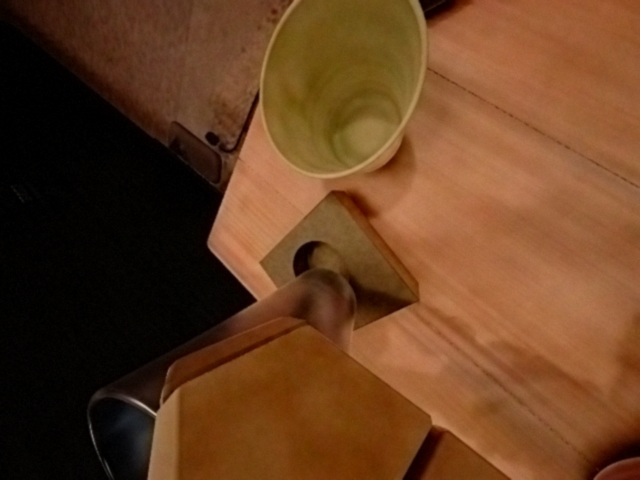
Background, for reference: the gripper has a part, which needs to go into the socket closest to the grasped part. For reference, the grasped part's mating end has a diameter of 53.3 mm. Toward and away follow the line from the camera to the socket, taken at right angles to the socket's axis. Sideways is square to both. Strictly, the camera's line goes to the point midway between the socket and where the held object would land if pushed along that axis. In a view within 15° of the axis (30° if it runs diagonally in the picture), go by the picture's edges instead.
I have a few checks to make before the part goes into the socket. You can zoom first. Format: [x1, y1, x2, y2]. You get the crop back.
[240, 180, 410, 350]
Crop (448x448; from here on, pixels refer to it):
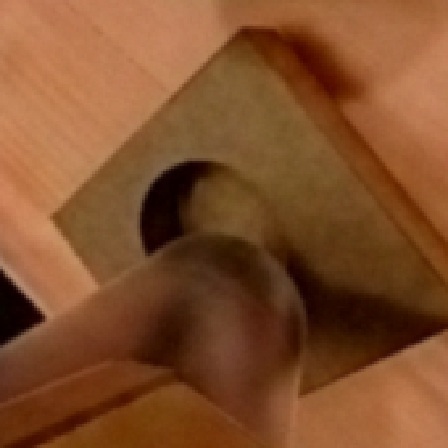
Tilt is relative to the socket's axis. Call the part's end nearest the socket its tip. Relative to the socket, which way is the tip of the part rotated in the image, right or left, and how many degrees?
Left, 4 degrees
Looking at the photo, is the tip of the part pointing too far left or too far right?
It's pointing too far left.
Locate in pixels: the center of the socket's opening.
[208, 240]
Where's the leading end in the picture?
[223, 308]
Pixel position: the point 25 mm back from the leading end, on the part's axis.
[189, 360]
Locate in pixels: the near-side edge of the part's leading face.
[277, 257]
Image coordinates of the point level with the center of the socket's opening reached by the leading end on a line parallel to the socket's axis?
[256, 268]
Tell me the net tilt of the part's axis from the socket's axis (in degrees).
5 degrees
